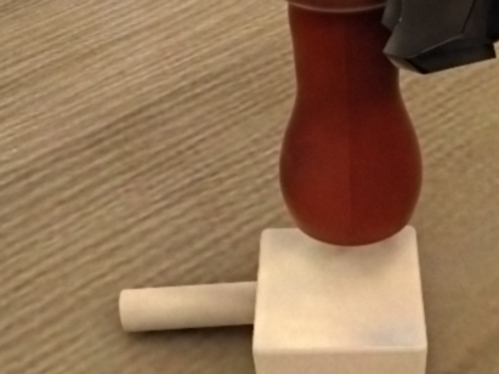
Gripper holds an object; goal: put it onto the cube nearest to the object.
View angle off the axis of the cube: 46°
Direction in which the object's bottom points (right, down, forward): [0.04, 0.66, 0.75]
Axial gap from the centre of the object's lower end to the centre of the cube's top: 6.6 mm
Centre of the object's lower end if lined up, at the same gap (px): (337, 251)
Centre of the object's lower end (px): (352, 206)
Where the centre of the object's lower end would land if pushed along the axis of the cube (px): (352, 234)
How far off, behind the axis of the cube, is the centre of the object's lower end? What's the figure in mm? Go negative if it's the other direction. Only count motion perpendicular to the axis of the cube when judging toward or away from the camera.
11.8
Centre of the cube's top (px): (338, 279)
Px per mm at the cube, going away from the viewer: 4.0
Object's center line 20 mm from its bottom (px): (348, 107)
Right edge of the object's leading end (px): (416, 203)
